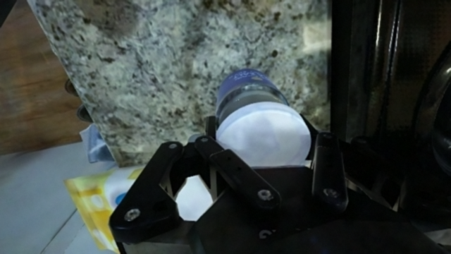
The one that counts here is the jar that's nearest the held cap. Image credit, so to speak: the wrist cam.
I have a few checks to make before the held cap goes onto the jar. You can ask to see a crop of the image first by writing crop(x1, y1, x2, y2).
crop(200, 70, 340, 210)
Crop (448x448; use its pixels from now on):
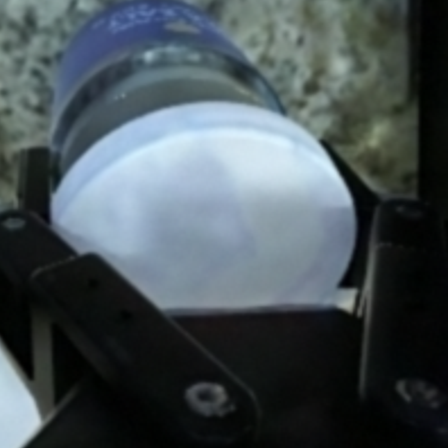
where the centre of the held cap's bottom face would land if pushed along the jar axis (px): (181, 201)
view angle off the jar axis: 28 deg
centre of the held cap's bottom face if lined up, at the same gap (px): (187, 221)
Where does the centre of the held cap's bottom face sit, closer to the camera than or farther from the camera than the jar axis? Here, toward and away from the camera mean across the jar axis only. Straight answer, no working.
farther
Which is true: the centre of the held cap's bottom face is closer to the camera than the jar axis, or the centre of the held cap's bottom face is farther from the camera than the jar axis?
farther
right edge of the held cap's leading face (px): (339, 187)
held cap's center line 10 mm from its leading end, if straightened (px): (199, 255)
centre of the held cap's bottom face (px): (191, 231)
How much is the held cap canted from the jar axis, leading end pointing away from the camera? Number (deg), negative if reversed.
-9
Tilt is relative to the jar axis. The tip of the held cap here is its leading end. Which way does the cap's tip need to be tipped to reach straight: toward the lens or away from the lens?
Away from the lens, by 9°.
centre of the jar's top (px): (177, 191)
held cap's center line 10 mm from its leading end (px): (200, 261)
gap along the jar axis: 14.8 mm
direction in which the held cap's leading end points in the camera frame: [-0.05, -0.56, 0.82]
